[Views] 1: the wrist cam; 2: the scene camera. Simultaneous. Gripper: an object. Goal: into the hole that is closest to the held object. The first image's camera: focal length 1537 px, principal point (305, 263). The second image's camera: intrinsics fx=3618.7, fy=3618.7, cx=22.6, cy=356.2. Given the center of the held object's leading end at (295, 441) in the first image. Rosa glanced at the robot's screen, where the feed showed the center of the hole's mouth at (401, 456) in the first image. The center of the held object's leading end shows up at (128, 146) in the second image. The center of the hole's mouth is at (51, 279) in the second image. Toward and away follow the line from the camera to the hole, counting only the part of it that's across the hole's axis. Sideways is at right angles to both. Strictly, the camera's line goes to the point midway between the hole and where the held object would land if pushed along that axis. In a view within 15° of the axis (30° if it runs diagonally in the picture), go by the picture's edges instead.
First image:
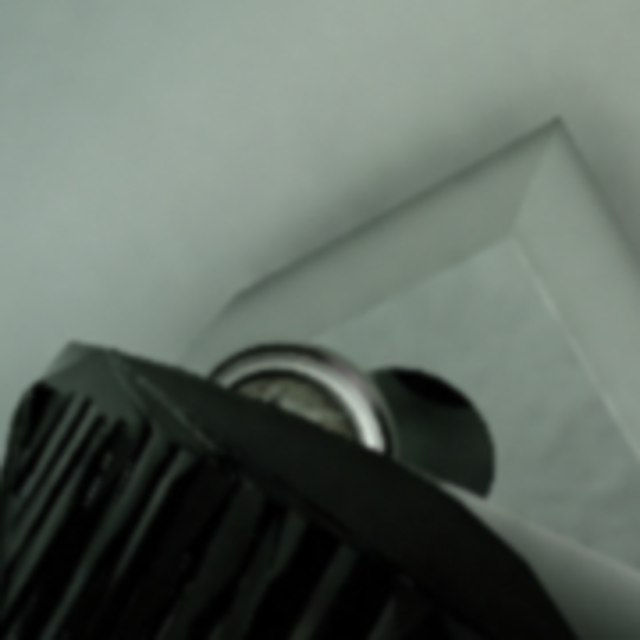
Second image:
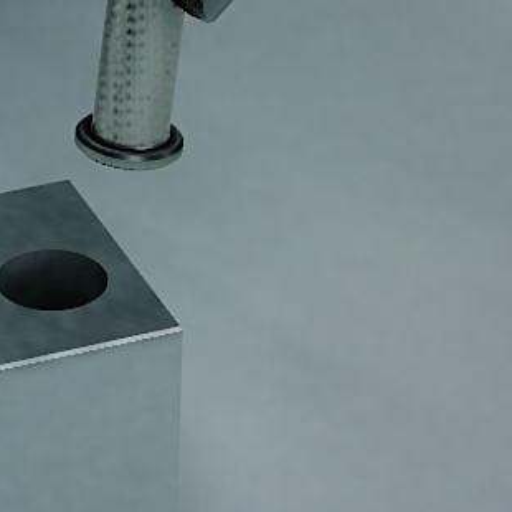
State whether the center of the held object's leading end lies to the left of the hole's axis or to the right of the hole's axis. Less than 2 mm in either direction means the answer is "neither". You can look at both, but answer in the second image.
Right

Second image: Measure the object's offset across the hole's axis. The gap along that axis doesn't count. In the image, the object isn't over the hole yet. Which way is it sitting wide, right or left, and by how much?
Right, 10.5 mm

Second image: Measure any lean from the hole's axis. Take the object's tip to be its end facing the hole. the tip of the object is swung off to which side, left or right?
left

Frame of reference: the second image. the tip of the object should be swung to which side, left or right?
right

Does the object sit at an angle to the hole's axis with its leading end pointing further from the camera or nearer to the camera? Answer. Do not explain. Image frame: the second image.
Nearer

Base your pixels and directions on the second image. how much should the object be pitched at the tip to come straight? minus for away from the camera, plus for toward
-3.8°

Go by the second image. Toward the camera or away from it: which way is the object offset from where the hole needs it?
Away

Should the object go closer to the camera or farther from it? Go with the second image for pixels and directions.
Closer
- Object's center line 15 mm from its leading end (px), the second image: (140, 47)
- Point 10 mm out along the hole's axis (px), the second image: (51, 219)
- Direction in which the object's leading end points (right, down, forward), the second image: [-0.10, 0.86, 0.50]
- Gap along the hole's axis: 20.7 mm
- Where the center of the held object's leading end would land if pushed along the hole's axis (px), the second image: (126, 272)
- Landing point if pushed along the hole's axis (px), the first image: (357, 340)
